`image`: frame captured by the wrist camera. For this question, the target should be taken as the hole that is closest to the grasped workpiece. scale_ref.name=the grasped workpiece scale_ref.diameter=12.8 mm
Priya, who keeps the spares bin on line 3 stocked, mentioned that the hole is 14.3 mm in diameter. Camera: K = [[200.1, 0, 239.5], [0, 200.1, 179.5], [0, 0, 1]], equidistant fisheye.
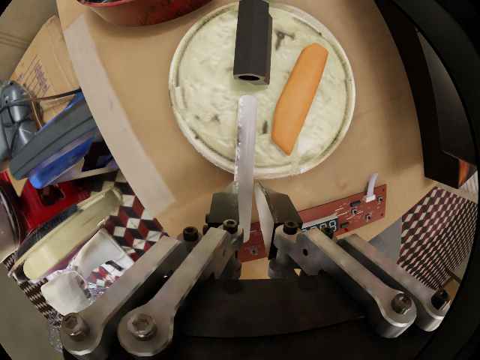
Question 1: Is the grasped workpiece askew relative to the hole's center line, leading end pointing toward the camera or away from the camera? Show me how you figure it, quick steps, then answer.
If it were straight, the grasped workpiece would be seen about 81° from end-on
It's seen about 70° from end-on
Its back end leans 81 - 70 = 11° toward the camera, so its leading end points away from the camera
Answer: away

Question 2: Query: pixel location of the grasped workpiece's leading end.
(248, 97)

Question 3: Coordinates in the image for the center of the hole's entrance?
(248, 78)

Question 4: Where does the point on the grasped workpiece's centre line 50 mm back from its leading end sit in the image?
(244, 169)

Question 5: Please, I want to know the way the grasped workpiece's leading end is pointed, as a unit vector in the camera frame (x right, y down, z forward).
[0.06, -1.00, -0.06]

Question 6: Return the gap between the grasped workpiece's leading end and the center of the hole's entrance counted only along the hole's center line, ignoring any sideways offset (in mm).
12.7 mm

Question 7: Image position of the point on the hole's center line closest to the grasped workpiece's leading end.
(247, 96)

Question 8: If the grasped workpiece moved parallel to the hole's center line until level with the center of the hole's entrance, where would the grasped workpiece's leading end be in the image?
(249, 80)
